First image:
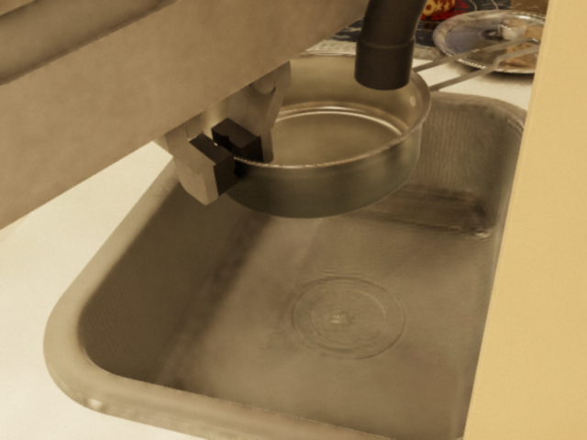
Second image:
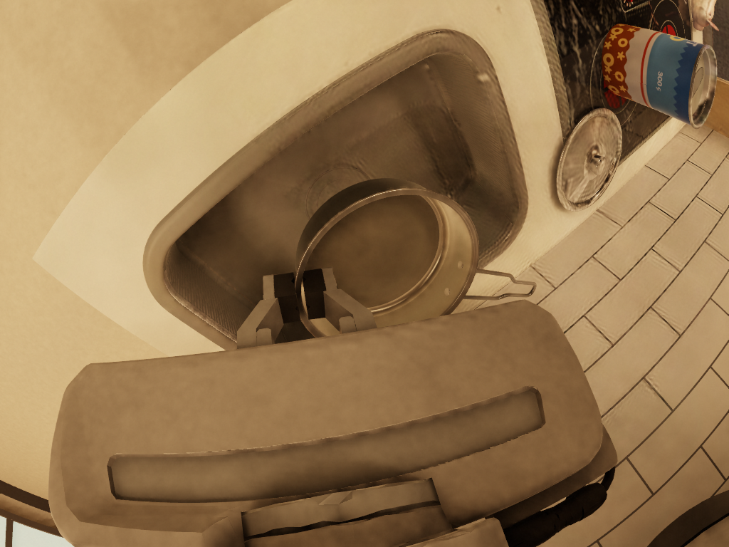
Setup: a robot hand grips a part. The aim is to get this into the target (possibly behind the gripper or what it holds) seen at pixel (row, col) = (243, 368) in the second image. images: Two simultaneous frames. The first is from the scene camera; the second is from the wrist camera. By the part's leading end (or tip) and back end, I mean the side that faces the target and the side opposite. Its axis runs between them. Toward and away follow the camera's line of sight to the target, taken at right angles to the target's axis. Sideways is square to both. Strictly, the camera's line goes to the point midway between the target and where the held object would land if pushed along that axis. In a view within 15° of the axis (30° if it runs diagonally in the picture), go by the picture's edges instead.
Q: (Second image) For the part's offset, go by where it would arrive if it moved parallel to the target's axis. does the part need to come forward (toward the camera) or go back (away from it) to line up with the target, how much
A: back, 10.1 mm
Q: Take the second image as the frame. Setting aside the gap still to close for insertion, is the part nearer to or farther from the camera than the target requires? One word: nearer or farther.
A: nearer
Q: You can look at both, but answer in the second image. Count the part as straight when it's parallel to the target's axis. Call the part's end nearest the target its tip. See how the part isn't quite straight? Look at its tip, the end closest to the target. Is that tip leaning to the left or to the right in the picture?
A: Right
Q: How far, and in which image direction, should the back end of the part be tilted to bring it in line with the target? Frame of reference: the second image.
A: 1.6° to the right
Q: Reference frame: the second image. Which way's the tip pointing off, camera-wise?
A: Away from the camera.
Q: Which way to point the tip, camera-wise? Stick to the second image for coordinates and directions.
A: Toward the camera.
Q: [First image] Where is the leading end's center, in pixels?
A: (315, 160)
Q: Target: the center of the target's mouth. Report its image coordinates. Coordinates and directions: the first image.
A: (337, 205)
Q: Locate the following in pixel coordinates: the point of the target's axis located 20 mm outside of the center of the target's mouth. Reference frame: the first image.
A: (337, 167)
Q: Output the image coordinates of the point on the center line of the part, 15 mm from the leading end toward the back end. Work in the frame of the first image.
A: (312, 130)
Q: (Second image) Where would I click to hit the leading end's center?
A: (374, 251)
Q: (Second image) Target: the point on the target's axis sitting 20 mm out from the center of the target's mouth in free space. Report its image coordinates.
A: (381, 261)
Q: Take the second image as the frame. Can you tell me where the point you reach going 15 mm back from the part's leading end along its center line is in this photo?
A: (384, 266)
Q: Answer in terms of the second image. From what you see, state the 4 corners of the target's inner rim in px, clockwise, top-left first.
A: (137, 274), (468, 32), (526, 227), (302, 386)
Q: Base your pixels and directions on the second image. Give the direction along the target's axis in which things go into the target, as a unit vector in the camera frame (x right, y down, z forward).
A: [-0.35, -0.58, 0.74]
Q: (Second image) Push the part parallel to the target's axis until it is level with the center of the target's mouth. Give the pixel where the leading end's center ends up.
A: (361, 232)
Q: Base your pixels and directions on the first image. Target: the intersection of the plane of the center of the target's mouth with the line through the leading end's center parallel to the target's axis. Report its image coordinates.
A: (315, 201)
